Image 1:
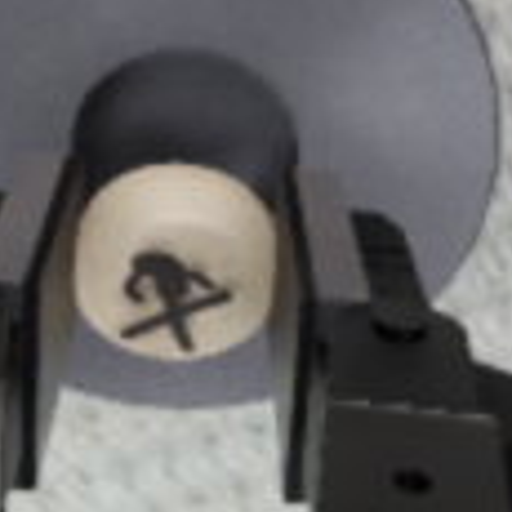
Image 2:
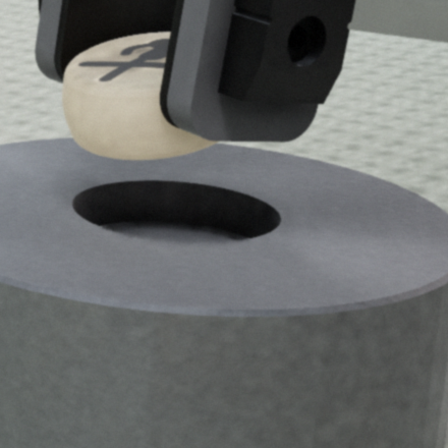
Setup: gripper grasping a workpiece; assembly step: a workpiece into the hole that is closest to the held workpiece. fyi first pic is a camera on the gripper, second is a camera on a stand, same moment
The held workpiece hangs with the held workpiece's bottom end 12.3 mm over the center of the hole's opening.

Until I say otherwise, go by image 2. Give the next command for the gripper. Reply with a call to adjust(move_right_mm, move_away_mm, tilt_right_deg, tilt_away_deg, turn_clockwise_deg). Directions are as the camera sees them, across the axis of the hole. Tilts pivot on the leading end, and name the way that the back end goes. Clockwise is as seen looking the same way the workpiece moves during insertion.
adjust(3.7, 2.8, 10, 8, 0)
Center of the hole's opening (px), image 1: (184, 154)
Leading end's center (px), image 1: (177, 232)
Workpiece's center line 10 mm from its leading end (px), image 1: (173, 290)
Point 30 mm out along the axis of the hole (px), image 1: (175, 278)
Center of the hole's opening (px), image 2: (176, 209)
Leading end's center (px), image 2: (156, 130)
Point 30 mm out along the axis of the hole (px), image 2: (192, 3)
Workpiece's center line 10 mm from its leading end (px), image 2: (149, 63)
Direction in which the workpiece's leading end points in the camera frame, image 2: [0.14, 0.91, 0.39]
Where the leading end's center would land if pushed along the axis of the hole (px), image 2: (149, 213)
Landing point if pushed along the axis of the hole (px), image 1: (181, 185)
